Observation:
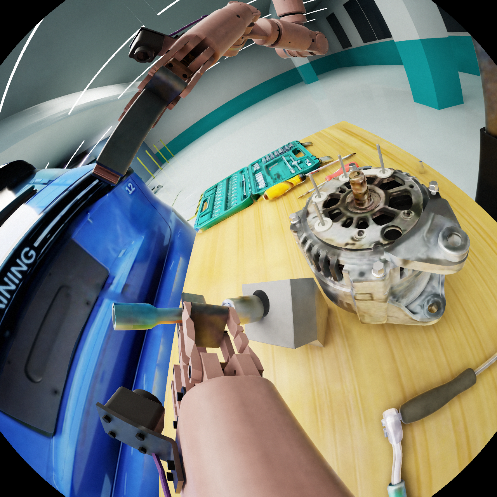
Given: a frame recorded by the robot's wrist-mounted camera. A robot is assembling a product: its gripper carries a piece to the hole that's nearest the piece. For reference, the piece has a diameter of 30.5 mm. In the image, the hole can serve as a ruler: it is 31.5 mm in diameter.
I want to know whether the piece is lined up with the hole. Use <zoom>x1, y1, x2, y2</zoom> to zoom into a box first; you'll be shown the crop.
<zoom>150, 240, 290, 380</zoom>
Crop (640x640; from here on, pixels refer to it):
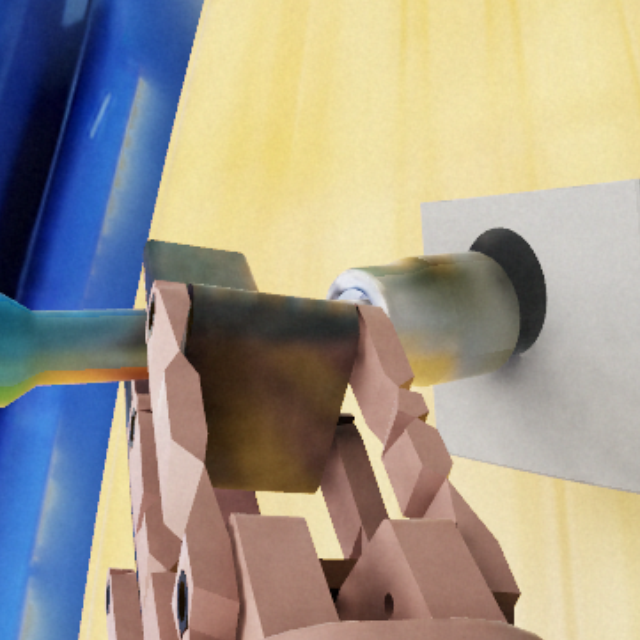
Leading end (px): (476, 312)
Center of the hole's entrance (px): (502, 292)
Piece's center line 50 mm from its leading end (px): (301, 336)
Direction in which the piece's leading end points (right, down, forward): [0.75, 0.08, 0.65]
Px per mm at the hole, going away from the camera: 2.7
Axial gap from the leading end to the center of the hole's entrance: 4 mm
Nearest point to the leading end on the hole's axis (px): (490, 293)
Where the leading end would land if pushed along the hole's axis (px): (488, 311)

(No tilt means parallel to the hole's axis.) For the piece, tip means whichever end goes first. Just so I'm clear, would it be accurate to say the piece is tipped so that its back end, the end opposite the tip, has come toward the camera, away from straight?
Yes

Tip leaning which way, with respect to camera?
Away from the camera.

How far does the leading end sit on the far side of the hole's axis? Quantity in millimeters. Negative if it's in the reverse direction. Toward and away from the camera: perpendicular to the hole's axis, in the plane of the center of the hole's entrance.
6
